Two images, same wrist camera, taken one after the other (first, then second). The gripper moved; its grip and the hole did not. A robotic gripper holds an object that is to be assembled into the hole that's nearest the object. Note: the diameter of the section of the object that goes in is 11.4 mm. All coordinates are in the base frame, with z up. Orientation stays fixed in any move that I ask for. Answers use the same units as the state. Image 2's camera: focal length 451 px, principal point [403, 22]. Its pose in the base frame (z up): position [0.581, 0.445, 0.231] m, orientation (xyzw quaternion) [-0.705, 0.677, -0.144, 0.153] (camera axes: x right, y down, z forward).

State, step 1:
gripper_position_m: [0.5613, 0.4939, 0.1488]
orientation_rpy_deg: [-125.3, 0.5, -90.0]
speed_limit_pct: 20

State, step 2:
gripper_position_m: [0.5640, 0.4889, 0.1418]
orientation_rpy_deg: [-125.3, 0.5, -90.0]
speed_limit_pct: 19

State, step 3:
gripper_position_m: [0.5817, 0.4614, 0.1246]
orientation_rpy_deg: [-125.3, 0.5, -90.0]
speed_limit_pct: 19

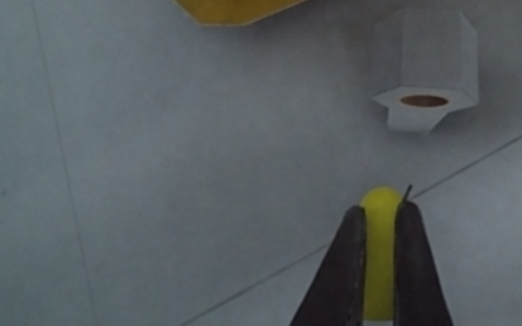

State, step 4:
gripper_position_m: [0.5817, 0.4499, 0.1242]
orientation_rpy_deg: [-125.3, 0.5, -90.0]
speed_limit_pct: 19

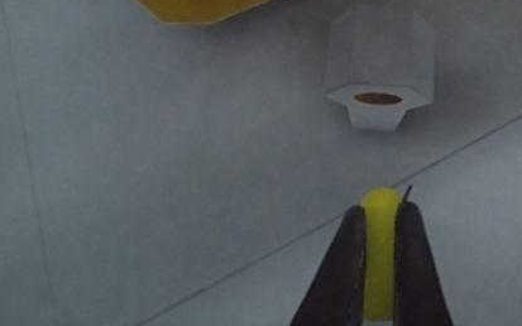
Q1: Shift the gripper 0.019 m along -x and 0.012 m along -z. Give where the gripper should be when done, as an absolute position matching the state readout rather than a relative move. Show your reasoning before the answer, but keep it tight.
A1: Now at [0.5817, 0.4499, 0.1242]
Move by [-0.0190, 0.0000, -0.0120]
x: 0.5817 - 0.0190 = 0.5627
y: 0.4499 + 0.0000 = 0.4499
z: 0.1242 - 0.0120 = 0.1122
Answer: [0.5627, 0.4499, 0.1122]
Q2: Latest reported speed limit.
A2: 19%
